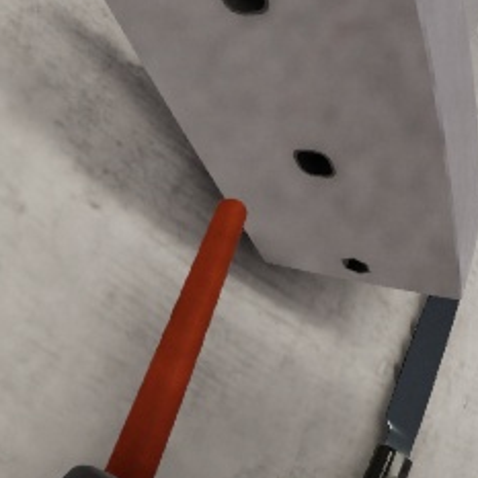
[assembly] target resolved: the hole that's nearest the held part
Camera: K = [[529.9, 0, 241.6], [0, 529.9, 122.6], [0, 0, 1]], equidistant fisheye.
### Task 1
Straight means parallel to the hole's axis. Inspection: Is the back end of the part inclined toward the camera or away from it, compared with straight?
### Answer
The back end is inclined 3° toward the camera.
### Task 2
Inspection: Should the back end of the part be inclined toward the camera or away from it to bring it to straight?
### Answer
The back end should be inclined 3° away from the camera.
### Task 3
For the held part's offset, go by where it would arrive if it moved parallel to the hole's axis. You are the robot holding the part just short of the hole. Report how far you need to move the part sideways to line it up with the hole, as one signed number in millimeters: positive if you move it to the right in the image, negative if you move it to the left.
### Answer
+9.7 mm
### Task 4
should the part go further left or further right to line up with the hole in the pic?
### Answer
further right
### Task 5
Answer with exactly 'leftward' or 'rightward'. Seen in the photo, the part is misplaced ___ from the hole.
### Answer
leftward
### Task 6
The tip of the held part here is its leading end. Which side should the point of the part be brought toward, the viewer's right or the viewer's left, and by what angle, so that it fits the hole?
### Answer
The viewer's right, 7°
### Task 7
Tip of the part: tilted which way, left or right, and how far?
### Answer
7° to the left
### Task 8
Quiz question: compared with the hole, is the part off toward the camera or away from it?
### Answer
Toward it
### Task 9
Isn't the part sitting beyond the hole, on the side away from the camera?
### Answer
No
